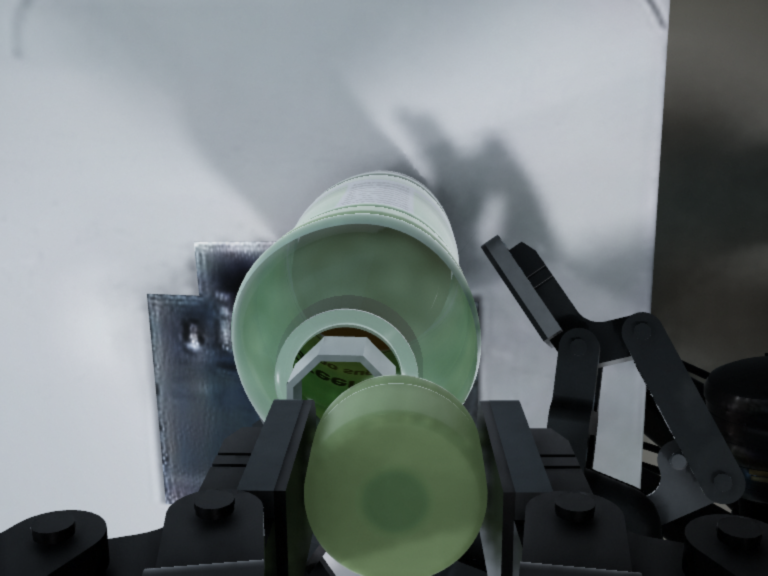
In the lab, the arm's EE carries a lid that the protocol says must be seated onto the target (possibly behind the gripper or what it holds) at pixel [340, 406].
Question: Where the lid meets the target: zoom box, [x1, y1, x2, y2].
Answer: [210, 246, 540, 576]
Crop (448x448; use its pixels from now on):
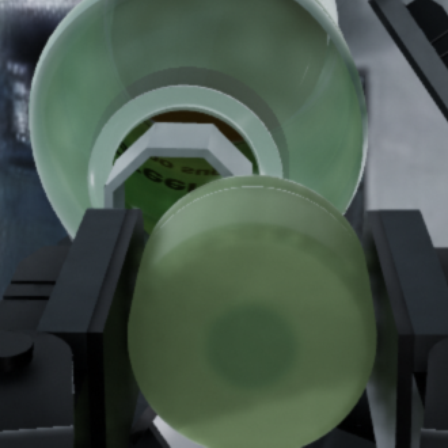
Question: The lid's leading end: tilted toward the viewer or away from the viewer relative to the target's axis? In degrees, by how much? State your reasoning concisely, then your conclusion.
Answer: If it were straight, the lid would be seen about 22° from end-on
It's seen about 23° from end-on
Its rear end leans 23 - 22 = 1° away from the viewer, so its leading end points toward the viewer
Answer: toward, 1 degree
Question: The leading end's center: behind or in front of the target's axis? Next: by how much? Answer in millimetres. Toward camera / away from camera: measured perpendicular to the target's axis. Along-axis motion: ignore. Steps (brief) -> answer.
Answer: Leading end at [253, 284], target at [176, 218]
Gap along the axis ≈ 31.2 mm
Pushed straight on, it lands at [257, 205]
Its miss has a component of 24.9 px toward the viewer
Scale that way ≈ 6.27 px/mm
Offset = 24.9 / 6.27 = 4.0 mm
Answer: in front, 4.0 mm
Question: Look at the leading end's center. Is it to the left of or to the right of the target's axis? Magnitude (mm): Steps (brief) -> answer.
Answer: Leading end at [253, 284], target at [176, 218]
Gap along the axis ≈ 31.2 mm
Pushed straight on, it lands at [257, 205]
Its miss has a component of 77.8 px to the right
Scale that way ≈ 6.58 px/mm
Offset = 77.8 / 6.58 = 11.8 mm
Answer: right, 11.8 mm
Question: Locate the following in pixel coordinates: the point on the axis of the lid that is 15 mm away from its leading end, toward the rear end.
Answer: [251, 335]
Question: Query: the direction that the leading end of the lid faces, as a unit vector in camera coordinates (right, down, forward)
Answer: [0.03, -0.22, 0.98]
